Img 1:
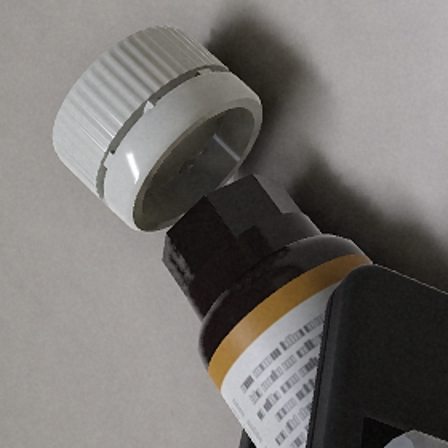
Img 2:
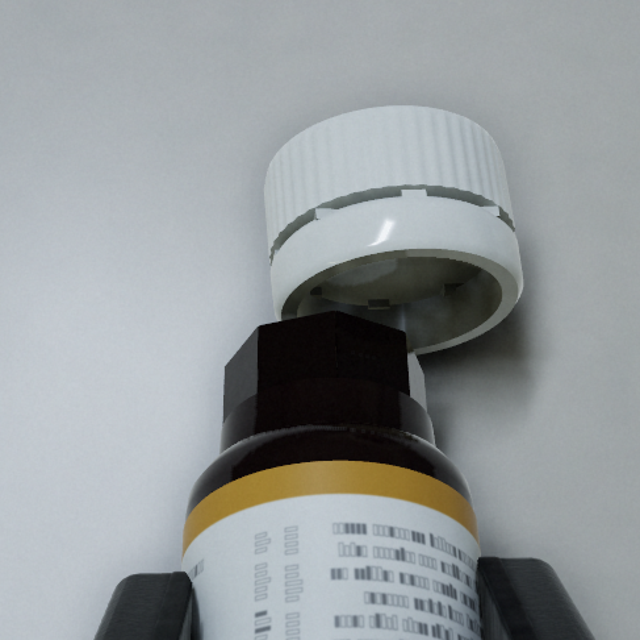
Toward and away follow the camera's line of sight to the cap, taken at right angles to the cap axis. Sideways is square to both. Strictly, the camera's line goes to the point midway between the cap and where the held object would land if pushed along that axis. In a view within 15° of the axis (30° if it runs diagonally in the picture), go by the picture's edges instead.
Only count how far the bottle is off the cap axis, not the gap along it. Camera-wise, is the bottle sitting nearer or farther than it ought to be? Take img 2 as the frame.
farther
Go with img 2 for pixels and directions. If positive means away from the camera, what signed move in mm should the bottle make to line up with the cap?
-2.1 mm
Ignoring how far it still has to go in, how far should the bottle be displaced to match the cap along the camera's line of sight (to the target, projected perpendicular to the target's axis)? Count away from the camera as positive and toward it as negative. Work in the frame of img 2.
-2.1 mm
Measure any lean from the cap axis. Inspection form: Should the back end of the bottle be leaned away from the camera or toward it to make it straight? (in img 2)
The back end should be leaned 10° away from the camera.
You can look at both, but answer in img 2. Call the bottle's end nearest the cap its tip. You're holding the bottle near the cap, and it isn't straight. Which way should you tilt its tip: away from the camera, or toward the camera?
toward
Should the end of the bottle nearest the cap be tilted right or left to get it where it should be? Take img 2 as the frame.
left
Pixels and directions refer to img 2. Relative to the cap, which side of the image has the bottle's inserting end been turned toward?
Right
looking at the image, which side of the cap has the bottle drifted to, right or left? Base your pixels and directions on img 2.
left
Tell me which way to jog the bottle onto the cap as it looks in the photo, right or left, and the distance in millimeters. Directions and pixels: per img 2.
Right, 7.3 millimeters
